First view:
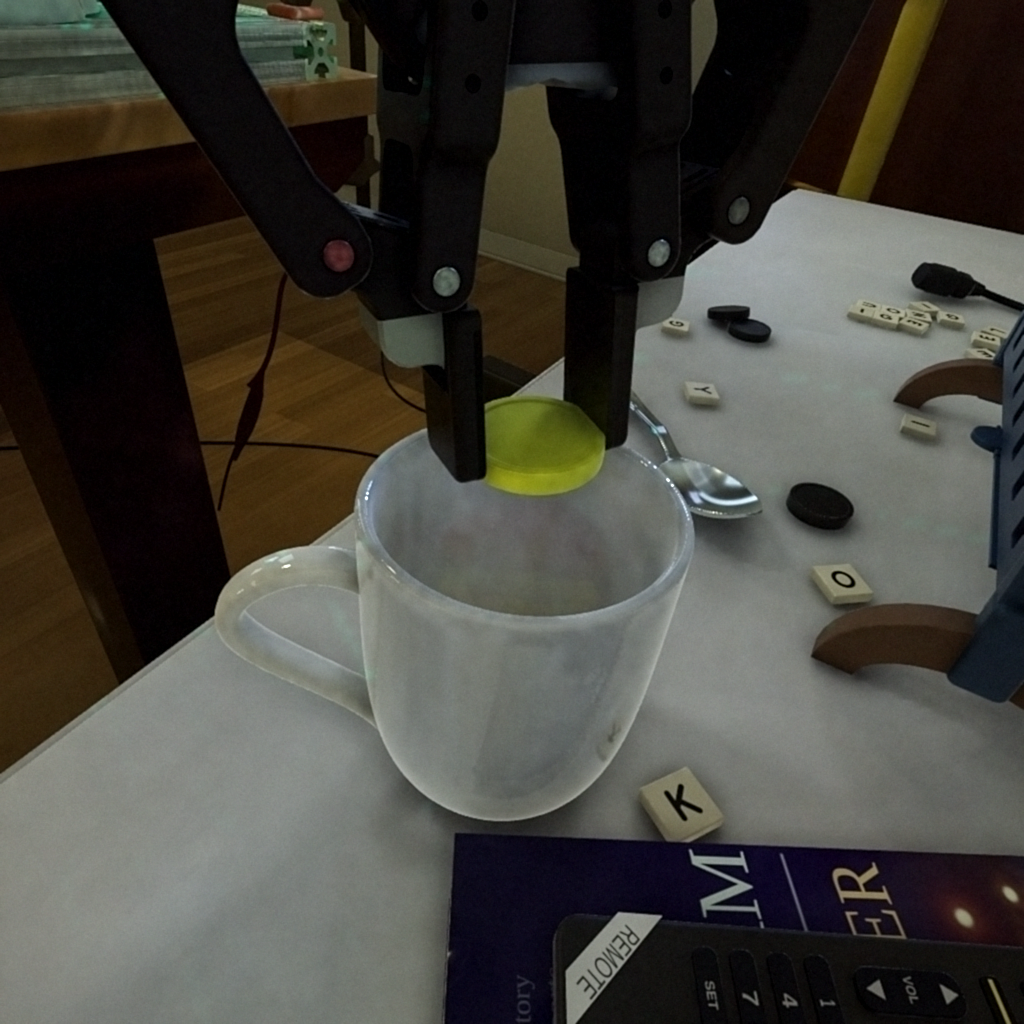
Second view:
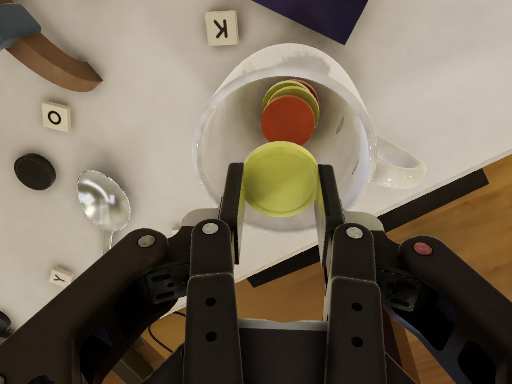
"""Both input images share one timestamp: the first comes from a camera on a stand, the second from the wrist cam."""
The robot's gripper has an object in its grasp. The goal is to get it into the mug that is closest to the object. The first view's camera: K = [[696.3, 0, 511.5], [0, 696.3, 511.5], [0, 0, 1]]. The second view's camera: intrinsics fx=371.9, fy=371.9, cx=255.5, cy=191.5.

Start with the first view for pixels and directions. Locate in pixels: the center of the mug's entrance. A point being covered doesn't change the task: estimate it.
(527, 500)
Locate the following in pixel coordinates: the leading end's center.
(532, 452)
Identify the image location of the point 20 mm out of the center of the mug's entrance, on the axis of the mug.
(536, 430)
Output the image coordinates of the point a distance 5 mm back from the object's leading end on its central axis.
(533, 434)
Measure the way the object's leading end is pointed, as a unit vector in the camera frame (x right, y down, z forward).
[-0.04, 0.77, 0.64]
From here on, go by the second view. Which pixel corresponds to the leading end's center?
(280, 177)
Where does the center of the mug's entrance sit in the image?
(282, 161)
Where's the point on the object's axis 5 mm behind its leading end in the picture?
(280, 183)
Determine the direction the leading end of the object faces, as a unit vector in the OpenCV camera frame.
[0.05, -0.50, 0.86]
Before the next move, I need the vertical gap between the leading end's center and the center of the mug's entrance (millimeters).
13.7 mm
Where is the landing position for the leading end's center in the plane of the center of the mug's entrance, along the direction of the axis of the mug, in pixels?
(281, 163)
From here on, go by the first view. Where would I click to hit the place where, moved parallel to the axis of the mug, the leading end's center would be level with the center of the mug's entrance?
(525, 498)
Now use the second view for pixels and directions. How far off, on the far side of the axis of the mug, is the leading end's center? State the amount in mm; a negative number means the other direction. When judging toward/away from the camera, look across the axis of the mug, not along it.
0.7
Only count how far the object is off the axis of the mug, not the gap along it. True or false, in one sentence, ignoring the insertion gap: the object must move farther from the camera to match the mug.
False, it must not move farther from the camera.
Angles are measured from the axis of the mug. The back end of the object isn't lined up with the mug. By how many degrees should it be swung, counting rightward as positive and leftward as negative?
-4°
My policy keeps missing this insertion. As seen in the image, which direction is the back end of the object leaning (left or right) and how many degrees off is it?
Right, 4 degrees
